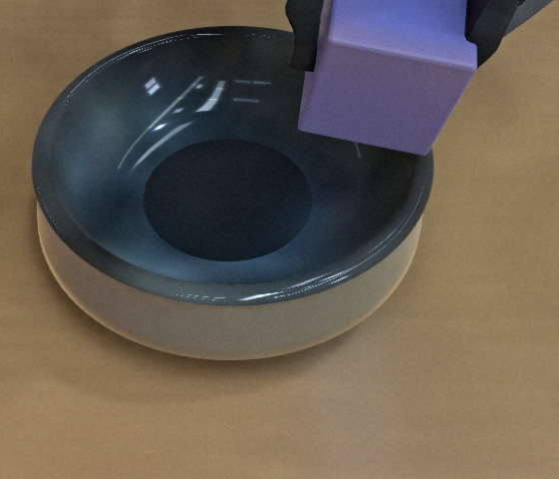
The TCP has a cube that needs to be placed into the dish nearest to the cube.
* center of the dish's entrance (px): [229, 139]
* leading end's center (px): [365, 98]
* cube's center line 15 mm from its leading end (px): [385, 51]
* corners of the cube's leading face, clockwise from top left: [309, 43], [428, 67], [426, 158], [296, 132]
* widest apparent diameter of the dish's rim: 363 px
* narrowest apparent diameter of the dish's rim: 249 px
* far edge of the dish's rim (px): [253, 34]
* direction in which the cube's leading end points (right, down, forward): [-0.08, 0.52, 0.85]
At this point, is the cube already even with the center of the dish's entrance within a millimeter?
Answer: no
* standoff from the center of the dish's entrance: 6.9 mm
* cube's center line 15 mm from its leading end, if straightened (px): [377, 44]
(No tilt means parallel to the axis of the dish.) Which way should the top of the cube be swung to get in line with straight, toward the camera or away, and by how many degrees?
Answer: Away from the camera, 8°
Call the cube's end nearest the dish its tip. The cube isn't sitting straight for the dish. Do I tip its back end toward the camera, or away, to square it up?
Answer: Away
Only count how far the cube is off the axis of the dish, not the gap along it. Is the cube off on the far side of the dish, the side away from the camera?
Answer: Yes
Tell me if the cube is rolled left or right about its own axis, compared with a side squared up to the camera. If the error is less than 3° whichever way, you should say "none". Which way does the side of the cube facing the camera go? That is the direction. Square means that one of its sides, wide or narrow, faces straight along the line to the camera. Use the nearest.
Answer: right
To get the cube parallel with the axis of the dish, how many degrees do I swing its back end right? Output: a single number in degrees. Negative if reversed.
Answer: -7
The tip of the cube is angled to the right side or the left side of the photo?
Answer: It is angled to the left side.
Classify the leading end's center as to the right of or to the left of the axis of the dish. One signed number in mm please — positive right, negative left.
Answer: +29.9
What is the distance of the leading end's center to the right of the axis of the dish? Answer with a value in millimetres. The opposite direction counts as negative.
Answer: +29.9
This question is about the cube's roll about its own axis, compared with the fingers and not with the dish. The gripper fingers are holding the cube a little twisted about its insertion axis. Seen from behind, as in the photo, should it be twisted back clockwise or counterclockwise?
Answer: Counterclockwise
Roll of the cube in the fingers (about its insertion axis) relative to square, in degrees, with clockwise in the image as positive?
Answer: 2°
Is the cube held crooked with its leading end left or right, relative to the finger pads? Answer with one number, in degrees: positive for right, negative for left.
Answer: 0
